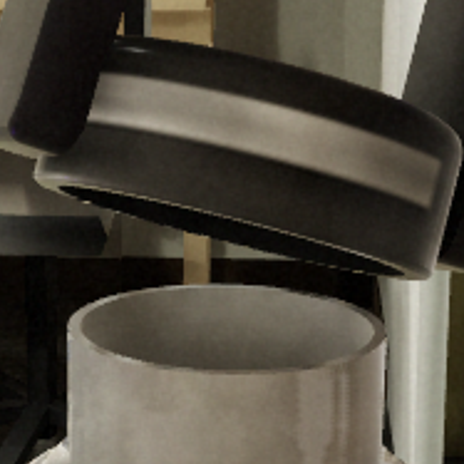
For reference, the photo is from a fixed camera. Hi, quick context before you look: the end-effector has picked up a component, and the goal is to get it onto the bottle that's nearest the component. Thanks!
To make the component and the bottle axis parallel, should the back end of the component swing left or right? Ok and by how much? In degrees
left, 13°
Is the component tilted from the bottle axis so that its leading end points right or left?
left
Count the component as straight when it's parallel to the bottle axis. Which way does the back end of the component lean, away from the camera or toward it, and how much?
Away from the camera, 17 degrees.
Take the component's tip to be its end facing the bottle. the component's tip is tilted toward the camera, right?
yes
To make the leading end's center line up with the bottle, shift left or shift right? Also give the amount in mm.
left, 0.2 mm
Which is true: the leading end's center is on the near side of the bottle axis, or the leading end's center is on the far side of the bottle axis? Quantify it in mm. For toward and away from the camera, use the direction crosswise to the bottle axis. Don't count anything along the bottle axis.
near side, 0.5 mm
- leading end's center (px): [229, 231]
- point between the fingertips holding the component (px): [224, 206]
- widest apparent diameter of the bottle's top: 317 px
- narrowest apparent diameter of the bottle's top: 89 px
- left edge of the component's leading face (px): [33, 182]
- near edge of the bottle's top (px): [224, 375]
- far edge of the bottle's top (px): [226, 284]
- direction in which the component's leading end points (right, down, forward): [-0.25, 0.97, -0.03]
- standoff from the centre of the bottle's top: 9.8 mm
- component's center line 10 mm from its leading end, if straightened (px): [231, 131]
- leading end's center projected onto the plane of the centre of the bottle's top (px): [227, 327]
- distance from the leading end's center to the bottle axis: 0.6 mm
